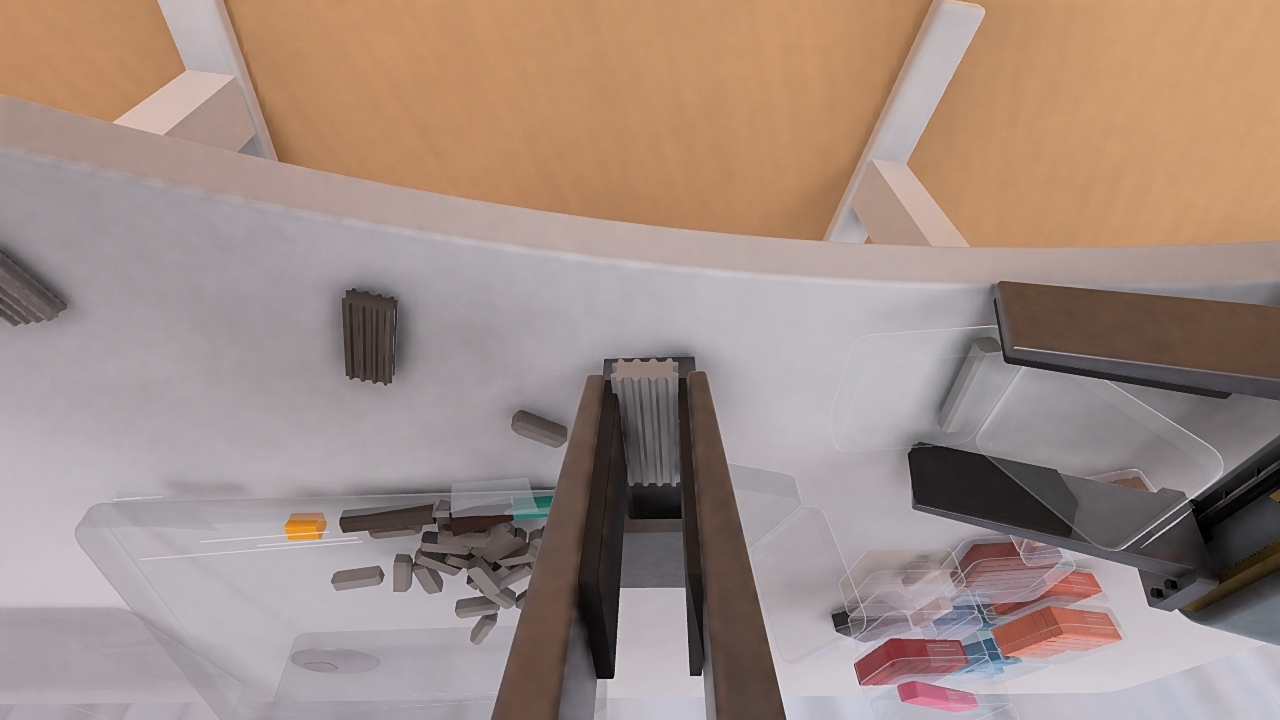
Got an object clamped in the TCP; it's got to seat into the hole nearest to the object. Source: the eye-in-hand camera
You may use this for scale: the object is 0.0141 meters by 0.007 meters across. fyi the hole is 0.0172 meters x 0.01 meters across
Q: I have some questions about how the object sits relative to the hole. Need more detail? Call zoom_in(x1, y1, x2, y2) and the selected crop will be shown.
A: zoom_in(540, 310, 760, 530)
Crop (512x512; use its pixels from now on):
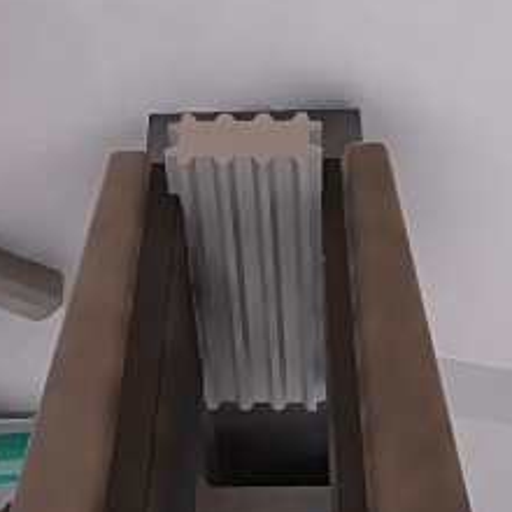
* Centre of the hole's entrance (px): [271, 447]
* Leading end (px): [262, 383]
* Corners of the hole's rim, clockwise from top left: [199, 410], [342, 408], [346, 486], [197, 487]
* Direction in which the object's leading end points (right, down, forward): [0.06, 0.76, 0.65]
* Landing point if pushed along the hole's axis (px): [266, 448]
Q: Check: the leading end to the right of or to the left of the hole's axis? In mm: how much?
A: 1 mm left
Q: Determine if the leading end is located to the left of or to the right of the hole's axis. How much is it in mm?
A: 1 mm left
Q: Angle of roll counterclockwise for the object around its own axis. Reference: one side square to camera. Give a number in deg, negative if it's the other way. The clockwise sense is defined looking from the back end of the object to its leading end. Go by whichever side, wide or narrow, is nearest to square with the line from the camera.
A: -6
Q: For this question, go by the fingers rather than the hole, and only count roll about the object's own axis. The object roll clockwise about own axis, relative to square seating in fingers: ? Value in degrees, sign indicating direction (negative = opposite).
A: +2
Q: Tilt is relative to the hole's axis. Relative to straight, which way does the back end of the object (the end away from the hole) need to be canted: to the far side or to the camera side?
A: Camera side
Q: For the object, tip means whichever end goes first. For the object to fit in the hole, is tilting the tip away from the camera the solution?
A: Yes
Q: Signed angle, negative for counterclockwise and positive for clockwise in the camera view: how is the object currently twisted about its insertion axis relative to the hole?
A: 2°
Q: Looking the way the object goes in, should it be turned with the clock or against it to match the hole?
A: Against it
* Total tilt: 6 degrees
